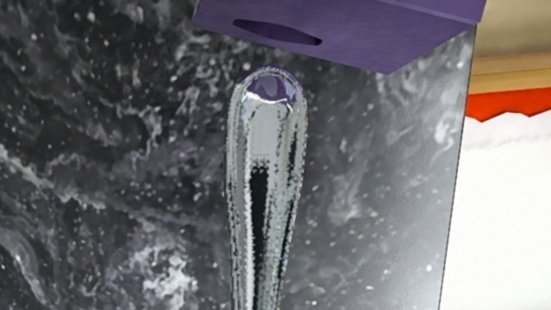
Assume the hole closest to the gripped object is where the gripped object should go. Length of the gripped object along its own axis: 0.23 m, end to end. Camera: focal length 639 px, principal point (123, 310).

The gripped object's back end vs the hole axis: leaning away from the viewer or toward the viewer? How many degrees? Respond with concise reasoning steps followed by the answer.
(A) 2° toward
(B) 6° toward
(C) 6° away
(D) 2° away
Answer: If it were straight, the gripped object would be seen about 74° from end-on
It's seen about 76° from end-on
Its back end leans 76 - 74 = 2° away from the viewer, so its leading end points toward the viewer
=> D
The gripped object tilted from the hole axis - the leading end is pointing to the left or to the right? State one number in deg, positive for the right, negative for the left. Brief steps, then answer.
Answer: Leading end at (269, 65)
50 mm back along its center line: (258, 270)
If it were straight, that would be at (219, 265)
The difference has a component of 40.0 px to the right
At about 4.0 px/mm, that's 40.0 / 4.0 = 10.0 mm
Its back end leans asin(10.0 / 50) = 12° that way, so its leading end points to the left
=> -12
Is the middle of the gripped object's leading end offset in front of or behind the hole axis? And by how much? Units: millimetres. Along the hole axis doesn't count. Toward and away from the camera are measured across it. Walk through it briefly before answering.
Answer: Leading end at (269, 65), hole at (277, 32)
Gap along the axis ≈ 8.4 mm
Pushed straight in, it lands at (277, 30)
Its miss has a component of 2.4 px toward the viewer
Scale that way ≈ 1.48 px/mm
Offset = 2.4 / 1.48 = 1.6 mm
=> In front, 1.6 mm
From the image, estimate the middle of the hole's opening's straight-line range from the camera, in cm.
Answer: 17.5 cm
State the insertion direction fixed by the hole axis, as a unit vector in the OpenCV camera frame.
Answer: [0.23, -0.97, -0.11]
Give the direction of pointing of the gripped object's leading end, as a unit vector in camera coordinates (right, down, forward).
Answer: [0.02, -0.99, -0.13]
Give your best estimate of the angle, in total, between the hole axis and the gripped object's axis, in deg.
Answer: 12°
